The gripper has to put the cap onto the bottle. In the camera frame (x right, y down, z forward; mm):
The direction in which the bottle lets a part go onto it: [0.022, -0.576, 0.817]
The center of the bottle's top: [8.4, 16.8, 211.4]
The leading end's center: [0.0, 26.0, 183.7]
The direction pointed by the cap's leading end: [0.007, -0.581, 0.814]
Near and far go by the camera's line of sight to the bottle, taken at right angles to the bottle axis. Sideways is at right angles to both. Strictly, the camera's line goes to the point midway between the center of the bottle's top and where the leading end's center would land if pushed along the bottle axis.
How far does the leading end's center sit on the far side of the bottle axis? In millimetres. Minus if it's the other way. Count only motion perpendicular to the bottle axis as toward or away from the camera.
-8.5
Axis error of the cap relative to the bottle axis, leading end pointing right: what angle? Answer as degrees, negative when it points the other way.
-1
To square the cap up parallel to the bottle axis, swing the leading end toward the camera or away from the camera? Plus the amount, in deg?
0 deg
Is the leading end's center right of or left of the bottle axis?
left
